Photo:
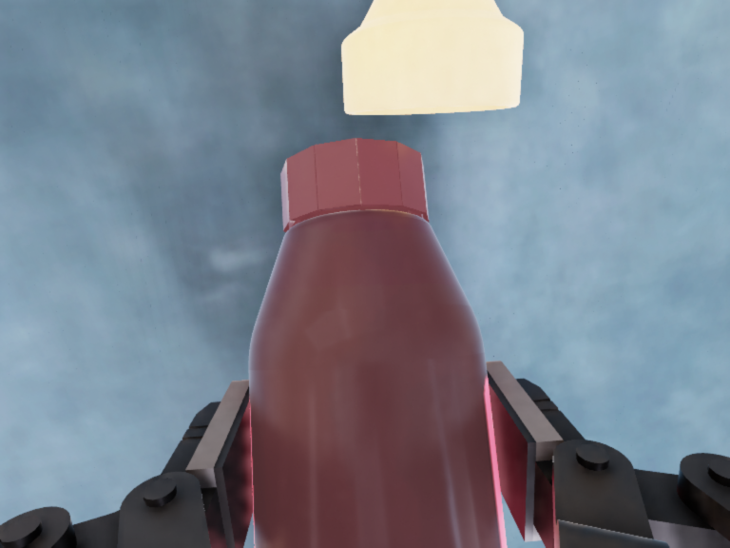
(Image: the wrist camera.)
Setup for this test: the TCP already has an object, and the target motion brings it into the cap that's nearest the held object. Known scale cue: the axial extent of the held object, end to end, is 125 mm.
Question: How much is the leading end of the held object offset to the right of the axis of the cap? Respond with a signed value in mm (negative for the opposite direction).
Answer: -19.9

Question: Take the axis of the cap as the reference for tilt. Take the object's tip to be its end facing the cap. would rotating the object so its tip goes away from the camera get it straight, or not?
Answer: no

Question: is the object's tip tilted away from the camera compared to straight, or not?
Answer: yes

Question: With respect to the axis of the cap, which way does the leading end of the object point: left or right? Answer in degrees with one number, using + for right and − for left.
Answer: -4

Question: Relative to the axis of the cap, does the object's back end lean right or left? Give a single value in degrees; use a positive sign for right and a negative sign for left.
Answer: +4

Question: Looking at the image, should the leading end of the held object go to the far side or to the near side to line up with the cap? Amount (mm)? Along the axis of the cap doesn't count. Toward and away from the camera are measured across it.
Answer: Unclear from this view: probably between 1.0 mm to the near side and 11.0 mm to the far side. I'd look again from closer, or from another side.

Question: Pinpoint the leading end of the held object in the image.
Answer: (352, 170)

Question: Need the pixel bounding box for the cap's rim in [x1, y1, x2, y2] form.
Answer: [354, 105, 509, 114]

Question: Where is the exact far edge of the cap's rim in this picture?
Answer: (424, 113)

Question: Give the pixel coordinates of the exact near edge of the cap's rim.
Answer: (437, 106)

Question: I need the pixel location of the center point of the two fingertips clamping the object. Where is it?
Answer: (370, 408)

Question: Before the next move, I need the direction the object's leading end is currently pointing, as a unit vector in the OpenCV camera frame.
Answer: [-0.07, -0.98, 0.16]

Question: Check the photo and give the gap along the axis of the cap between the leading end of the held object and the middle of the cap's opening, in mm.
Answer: 14.0

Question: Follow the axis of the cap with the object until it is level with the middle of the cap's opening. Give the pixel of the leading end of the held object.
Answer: (350, 113)

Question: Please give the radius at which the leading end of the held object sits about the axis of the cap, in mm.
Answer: 20.0
